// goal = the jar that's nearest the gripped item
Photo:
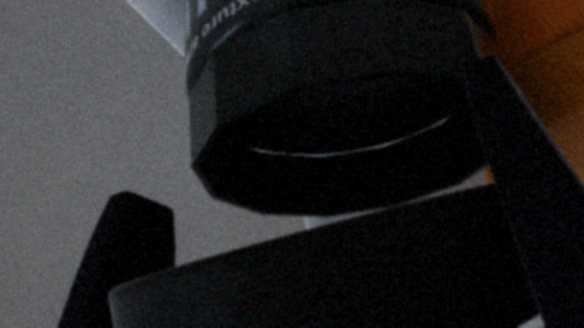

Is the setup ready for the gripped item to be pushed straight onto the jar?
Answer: No. Swing the gripped item's back end 7° left and 17° towards the camera, pivoting on its leading end. Shift the gripped item 10.1 mm right and 6.6 mm away from the camera. Then push it straight on.
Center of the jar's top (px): [356, 159]
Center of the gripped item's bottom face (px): [314, 235]
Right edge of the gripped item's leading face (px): [507, 182]
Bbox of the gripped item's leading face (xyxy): [107, 179, 513, 289]
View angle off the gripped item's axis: 88°
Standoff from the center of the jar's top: 16.5 mm
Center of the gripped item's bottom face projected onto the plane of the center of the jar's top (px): [303, 153]
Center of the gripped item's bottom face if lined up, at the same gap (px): [369, 238]
